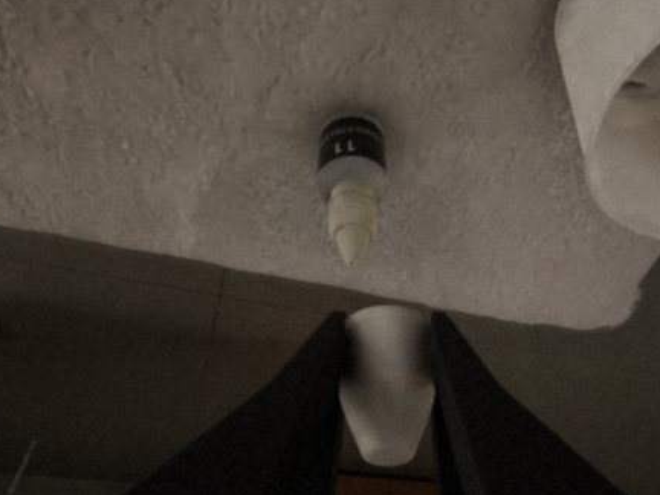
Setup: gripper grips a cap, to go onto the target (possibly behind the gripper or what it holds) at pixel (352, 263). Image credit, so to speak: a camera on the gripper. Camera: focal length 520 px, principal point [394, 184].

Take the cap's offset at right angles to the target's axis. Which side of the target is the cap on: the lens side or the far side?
the lens side
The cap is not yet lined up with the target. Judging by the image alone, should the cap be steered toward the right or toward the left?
Toward the left
